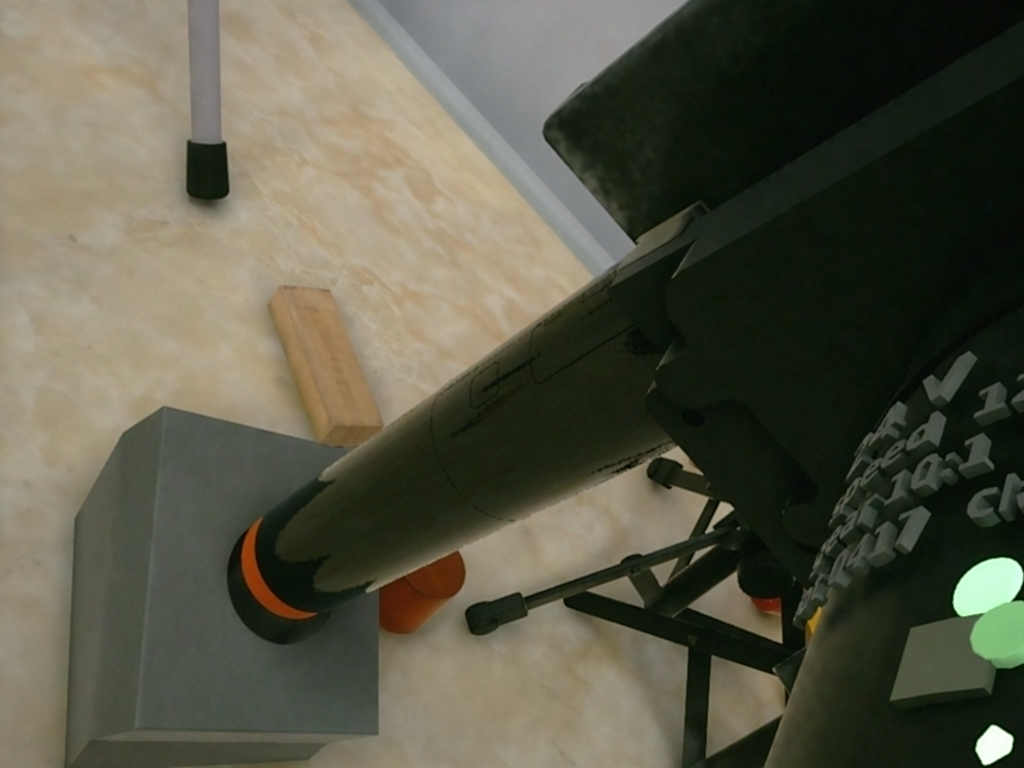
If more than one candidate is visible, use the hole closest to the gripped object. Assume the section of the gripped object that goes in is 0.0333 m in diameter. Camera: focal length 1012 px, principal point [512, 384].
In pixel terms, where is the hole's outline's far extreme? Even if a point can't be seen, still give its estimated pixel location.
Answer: [333, 561]

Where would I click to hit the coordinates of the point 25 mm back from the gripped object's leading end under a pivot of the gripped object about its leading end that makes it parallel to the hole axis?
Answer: [341, 545]

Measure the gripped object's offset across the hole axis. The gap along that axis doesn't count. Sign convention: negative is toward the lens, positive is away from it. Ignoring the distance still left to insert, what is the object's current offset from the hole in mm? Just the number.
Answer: -4.6

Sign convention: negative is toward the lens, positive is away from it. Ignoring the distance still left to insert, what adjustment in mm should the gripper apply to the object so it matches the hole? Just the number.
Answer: 4.6

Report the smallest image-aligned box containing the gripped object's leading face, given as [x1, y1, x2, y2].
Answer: [240, 512, 338, 619]

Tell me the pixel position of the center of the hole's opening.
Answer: [284, 579]

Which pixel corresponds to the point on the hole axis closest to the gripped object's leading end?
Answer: [307, 571]

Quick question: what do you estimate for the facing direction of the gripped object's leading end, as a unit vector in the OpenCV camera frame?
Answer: [-0.64, 0.41, 0.65]

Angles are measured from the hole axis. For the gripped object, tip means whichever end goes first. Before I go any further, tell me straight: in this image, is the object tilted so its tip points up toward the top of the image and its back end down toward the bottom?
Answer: No

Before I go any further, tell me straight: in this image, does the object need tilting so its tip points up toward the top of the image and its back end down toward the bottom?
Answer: Yes

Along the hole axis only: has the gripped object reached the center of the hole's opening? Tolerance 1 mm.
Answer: no

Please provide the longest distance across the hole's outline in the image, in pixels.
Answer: 128

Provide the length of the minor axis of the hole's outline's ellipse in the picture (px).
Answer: 109

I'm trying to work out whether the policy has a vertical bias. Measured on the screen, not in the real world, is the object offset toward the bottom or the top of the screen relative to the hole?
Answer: Top

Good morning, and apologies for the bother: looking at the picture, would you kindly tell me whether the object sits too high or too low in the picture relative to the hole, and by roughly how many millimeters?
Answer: Too high, by 3.4 mm

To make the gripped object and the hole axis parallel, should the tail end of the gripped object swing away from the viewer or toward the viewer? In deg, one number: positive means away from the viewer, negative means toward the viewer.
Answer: 0.7

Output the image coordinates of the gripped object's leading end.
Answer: [290, 564]
